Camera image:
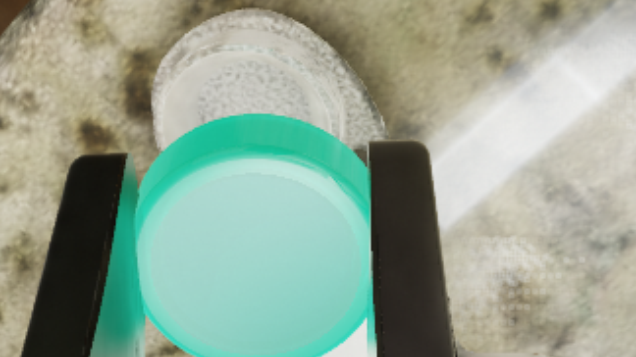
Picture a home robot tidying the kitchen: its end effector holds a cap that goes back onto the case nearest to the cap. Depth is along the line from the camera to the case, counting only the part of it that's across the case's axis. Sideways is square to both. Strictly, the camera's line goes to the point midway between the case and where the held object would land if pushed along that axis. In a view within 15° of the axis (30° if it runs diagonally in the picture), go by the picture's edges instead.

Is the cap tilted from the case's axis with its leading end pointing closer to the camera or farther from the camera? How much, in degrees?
Farther, 3.9°
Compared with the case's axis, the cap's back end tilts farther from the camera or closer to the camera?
Closer
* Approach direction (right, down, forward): [0.17, -0.30, 0.94]
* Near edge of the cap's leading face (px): [304, 119]
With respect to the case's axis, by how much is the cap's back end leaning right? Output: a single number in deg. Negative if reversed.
+8.2
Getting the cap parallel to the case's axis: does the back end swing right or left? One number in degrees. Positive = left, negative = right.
+8.2
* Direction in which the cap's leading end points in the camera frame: [0.01, -0.30, 0.96]
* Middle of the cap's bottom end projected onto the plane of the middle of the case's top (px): [291, 141]
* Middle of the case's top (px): [246, 131]
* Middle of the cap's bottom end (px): [259, 226]
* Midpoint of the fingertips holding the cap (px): [256, 207]
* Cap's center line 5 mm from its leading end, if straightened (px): [250, 249]
